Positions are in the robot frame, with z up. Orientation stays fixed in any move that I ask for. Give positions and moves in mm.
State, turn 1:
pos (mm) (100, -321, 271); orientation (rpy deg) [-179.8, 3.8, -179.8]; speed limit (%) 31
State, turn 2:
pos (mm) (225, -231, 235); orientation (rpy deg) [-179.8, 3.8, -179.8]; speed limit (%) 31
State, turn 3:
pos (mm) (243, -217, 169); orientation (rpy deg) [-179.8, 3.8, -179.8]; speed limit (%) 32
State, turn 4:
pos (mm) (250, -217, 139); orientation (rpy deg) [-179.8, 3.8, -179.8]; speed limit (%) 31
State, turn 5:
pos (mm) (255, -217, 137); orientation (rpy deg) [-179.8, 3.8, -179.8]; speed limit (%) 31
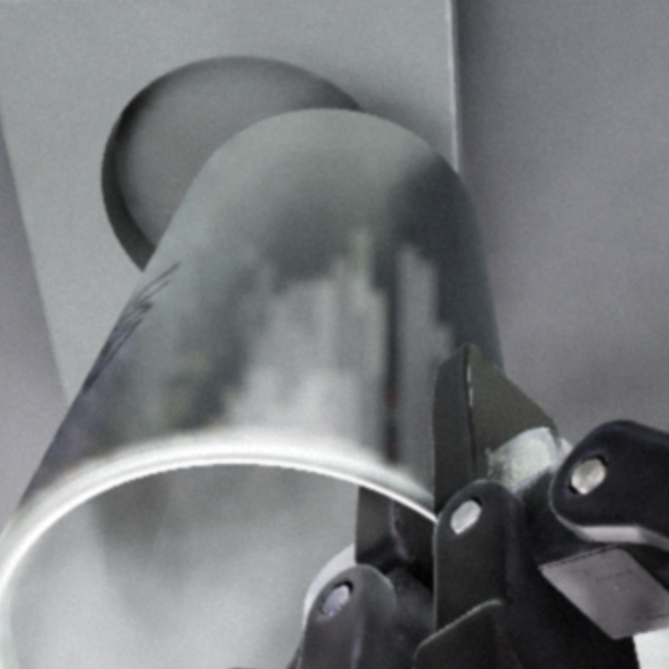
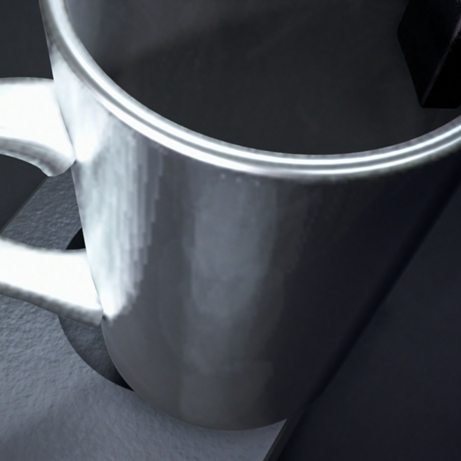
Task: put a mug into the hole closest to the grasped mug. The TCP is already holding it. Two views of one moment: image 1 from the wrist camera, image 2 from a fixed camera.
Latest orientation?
[-179.8, 3.8, -179.8]
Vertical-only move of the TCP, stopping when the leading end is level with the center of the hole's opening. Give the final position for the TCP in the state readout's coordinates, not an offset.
(255, -217, 126)
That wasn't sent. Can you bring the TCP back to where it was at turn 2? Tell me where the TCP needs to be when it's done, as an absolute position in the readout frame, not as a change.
(225, -231, 235)
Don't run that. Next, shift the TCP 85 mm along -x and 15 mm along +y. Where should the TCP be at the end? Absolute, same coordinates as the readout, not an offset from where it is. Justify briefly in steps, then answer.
Now at (255, -217, 137)
Move by (-85, 15, 0)
x: 255 - 85 = 170
y: -217 + 15 = -202
z: 137 + 0 = 137
Answer: (170, -202, 137)
